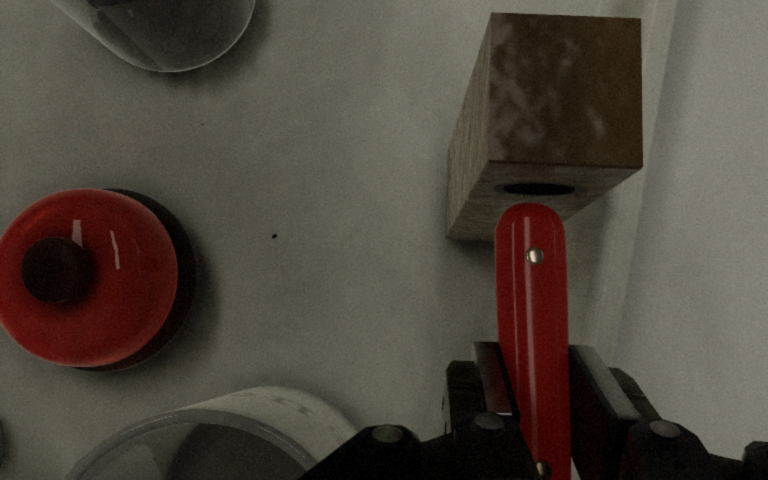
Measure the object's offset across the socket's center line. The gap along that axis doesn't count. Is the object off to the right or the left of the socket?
It's off to the left.
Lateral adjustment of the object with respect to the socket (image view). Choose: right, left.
Right
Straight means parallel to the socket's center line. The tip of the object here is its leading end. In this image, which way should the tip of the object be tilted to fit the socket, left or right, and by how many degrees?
Right, 2 degrees
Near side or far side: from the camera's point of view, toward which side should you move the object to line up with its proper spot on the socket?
Far side
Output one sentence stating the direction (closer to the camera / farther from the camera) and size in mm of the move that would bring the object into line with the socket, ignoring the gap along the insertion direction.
Move it 3.5 mm farther from the camera.
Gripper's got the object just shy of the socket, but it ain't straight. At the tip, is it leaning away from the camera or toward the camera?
Away
